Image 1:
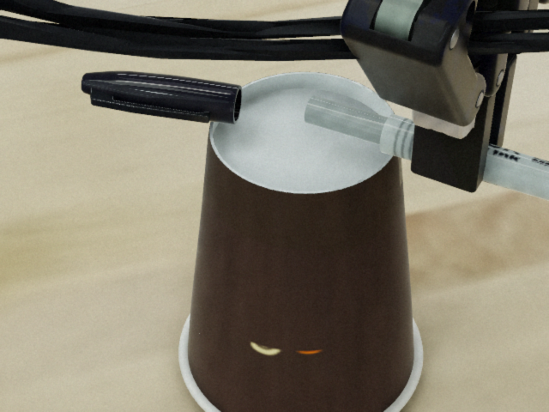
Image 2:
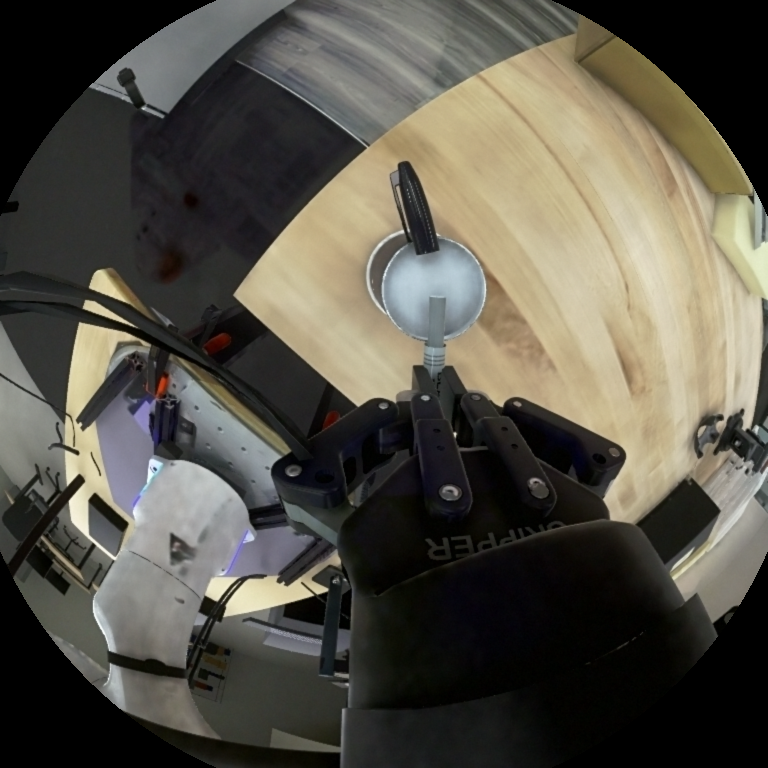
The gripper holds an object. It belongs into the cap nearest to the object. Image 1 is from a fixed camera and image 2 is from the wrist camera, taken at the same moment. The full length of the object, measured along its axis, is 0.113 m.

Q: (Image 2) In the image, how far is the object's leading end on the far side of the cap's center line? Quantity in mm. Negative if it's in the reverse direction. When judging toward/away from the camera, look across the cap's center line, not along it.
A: -3.3
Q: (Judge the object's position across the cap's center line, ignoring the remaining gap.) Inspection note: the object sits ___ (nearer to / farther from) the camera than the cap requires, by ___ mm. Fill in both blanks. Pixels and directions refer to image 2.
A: Nearer to, 3.3 mm
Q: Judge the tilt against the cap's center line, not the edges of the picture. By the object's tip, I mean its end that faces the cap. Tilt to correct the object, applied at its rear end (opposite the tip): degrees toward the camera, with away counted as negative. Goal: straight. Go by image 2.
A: -5°
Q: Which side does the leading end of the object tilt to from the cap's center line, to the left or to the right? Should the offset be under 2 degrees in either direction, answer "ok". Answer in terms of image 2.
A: Right
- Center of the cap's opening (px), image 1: (237, 104)
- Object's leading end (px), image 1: (310, 109)
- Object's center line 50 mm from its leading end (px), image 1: (458, 153)
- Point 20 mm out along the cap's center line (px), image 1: (299, 113)
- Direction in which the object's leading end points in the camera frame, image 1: [-0.89, -0.29, 0.35]
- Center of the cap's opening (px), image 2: (428, 252)
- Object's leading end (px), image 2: (437, 296)
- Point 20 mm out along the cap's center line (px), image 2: (436, 288)
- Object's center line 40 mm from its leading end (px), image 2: (433, 367)
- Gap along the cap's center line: 23.6 mm
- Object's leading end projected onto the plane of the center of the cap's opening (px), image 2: (427, 253)
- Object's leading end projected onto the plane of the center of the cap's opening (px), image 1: (237, 98)
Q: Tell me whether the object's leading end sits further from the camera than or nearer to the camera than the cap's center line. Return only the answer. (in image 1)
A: Nearer
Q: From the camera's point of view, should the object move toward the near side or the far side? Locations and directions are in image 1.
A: Toward the far side.
